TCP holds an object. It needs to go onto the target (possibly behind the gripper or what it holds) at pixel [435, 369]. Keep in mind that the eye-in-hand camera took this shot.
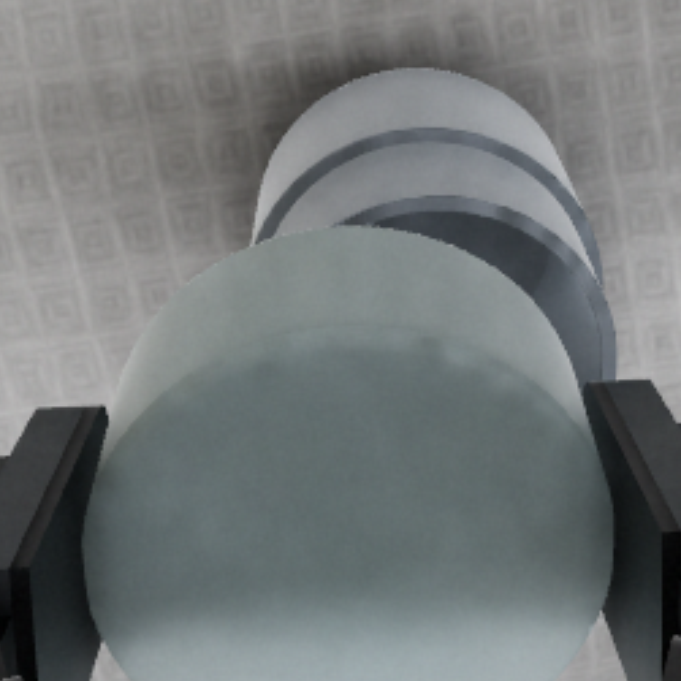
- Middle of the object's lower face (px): [349, 434]
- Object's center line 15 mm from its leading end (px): [351, 520]
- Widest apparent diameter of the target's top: 370 px
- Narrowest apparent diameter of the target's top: 328 px
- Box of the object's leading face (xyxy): [114, 225, 579, 620]
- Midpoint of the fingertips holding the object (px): [351, 493]
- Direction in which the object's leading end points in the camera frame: [-0.07, -0.35, 0.93]
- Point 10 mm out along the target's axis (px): [440, 409]
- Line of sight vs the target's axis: 27 degrees
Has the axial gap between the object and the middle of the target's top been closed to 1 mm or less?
No
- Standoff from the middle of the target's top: 15.5 mm
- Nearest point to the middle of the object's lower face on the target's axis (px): [443, 433]
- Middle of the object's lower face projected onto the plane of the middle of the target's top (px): [348, 370]
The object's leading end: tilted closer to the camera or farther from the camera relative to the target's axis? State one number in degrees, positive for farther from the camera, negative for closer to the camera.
-5
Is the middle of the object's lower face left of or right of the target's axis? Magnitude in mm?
10.5 mm left
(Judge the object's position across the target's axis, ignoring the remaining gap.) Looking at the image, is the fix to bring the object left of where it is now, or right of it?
The fix is to bring it right.
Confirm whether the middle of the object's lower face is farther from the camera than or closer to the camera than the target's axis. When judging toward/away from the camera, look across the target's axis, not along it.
Closer
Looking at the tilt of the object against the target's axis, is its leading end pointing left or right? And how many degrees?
0 degrees
